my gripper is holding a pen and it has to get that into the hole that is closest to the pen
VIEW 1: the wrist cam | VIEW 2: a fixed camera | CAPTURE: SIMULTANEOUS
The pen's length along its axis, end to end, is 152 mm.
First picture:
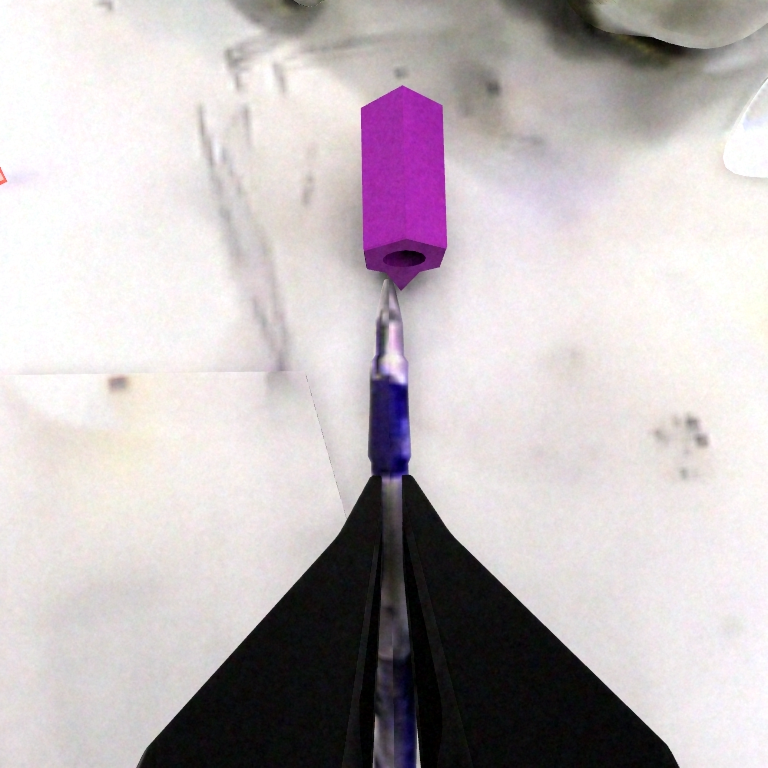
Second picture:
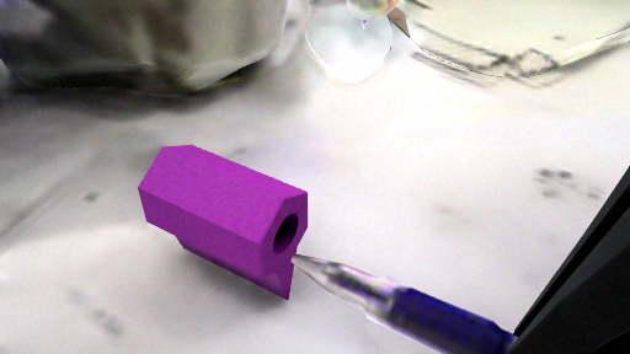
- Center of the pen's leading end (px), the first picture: (388, 280)
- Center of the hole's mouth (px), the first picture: (404, 259)
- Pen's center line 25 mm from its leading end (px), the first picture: (389, 358)
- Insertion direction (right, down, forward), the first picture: [-0.02, -1.00, 0.06]
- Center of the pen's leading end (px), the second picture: (293, 258)
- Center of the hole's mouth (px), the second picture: (286, 234)
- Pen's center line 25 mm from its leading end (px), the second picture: (373, 295)
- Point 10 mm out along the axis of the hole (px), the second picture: (315, 248)
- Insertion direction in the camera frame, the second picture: [-0.86, -0.34, 0.39]
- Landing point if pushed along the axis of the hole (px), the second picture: (276, 250)
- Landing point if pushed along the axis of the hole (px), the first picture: (388, 262)

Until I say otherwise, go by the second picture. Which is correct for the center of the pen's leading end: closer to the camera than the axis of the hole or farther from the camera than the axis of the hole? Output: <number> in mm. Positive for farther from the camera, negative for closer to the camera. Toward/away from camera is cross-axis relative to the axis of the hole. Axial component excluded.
-1.6

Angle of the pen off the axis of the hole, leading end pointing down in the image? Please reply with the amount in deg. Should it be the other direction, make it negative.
0.3

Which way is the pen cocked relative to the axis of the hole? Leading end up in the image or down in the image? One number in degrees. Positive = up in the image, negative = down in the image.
-0.3

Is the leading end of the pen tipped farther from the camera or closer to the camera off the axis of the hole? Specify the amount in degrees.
1.4° farther

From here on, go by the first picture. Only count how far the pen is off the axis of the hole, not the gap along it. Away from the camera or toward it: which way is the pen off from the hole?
away

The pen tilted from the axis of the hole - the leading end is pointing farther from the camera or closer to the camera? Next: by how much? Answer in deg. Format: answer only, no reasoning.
1.3° farther

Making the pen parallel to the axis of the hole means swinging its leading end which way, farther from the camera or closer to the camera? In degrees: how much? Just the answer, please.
1.3° closer
